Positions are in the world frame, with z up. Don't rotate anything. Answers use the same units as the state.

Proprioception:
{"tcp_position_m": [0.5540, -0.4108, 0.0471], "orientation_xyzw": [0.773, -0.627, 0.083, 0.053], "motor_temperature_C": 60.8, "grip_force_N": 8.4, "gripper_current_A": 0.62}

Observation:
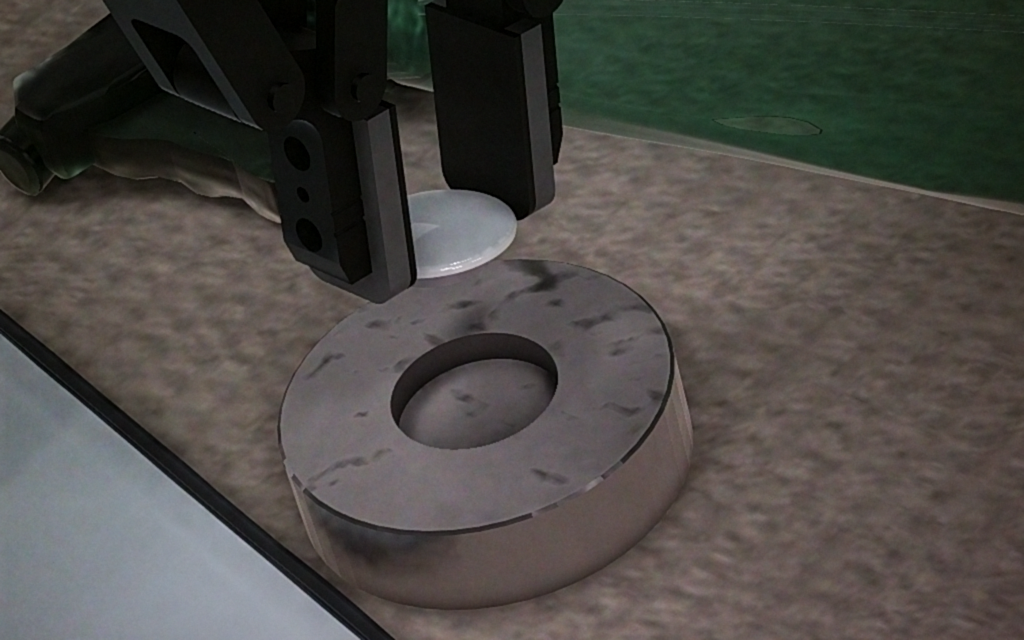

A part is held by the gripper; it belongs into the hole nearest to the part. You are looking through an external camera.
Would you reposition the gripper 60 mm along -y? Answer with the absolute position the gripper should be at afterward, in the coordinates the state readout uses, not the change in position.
[0.5540, -0.4708, 0.0471]
